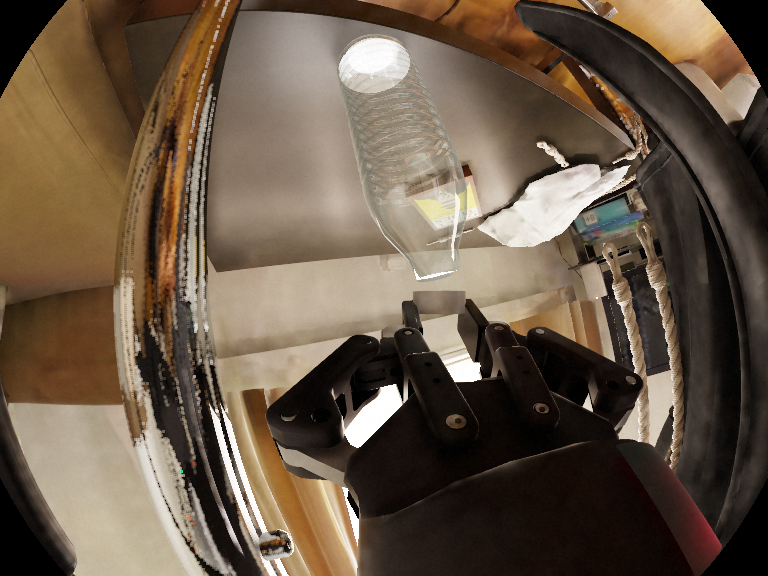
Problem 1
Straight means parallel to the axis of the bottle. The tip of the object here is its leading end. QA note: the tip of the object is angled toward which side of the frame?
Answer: Right

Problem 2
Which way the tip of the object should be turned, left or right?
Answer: It should be turned to the left.

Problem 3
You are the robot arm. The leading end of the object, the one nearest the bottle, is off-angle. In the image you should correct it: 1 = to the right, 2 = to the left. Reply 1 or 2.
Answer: 2

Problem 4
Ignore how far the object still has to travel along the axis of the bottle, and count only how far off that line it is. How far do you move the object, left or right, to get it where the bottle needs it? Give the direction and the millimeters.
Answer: 2 mm right

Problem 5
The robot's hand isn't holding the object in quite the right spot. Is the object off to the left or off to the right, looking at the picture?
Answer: It's off to the left.

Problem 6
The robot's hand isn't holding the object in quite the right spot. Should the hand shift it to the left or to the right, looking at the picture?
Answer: It should shift it to the right.

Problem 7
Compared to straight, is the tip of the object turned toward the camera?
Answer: Yes
